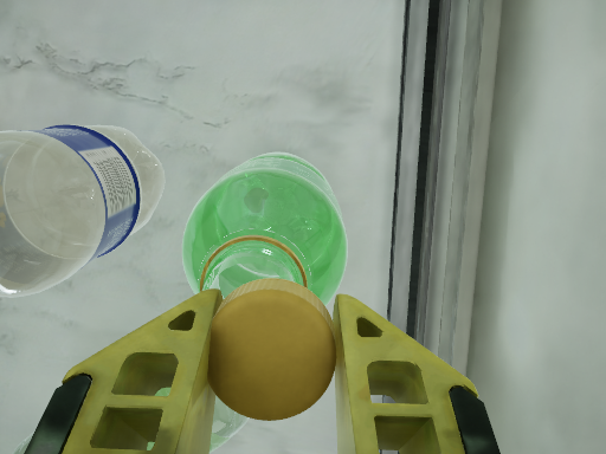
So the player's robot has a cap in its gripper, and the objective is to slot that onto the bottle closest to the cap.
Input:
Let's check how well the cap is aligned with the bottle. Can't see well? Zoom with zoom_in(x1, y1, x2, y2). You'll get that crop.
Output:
zoom_in(170, 184, 440, 454)
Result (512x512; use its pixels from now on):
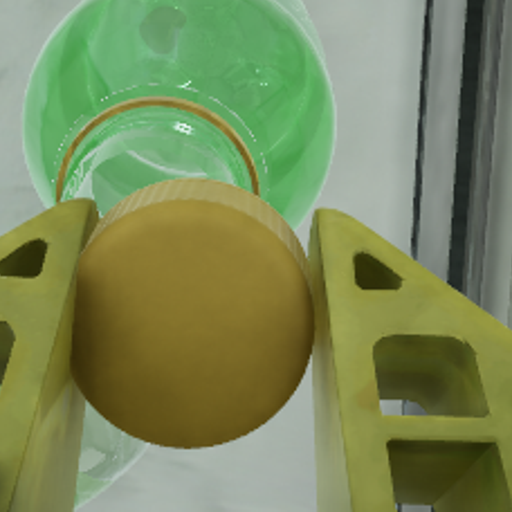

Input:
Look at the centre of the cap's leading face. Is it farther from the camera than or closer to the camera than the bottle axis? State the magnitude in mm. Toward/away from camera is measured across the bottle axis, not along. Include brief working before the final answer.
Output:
Leading end at (193, 295), bottle at (149, 226)
Gap along the axis ≈ 12.2 mm
Pushed straight on, it lands at (198, 260)
Its miss has a component of 23.0 px farther from the camera
Scale that way ≈ 6.97 px/mm
Offset = 23.0 / 6.97 = 3.3 mm
Answer: 3.3 mm farther

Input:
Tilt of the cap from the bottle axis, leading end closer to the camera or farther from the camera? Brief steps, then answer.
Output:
If it were straight, the cap would be seen about 23° from end-on
It's seen about 17° from end-on
Its tail end leans 23 - 17 = 6° closer to the camera, so its leading end points farther from the camera
Answer: farther

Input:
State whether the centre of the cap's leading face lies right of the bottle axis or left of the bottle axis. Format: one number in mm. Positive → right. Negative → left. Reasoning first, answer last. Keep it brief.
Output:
Leading end at (193, 295), bottle at (149, 226)
Gap along the axis ≈ 12.2 mm
Pushed straight on, it lands at (198, 260)
Its miss has a component of 55.4 px right
Scale that way ≈ 7.36 px/mm
Offset = 55.4 / 7.36 = 7.5 mm
Answer: 7.5

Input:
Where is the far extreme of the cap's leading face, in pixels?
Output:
(166, 409)

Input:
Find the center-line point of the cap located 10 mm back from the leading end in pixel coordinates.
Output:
(188, 321)

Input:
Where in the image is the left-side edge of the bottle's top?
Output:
(58, 206)

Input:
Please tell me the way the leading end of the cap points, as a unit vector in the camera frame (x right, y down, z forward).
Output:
[0.00, -0.09, 1.00]

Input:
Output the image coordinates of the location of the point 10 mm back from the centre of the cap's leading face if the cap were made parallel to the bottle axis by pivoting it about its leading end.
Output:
(187, 330)
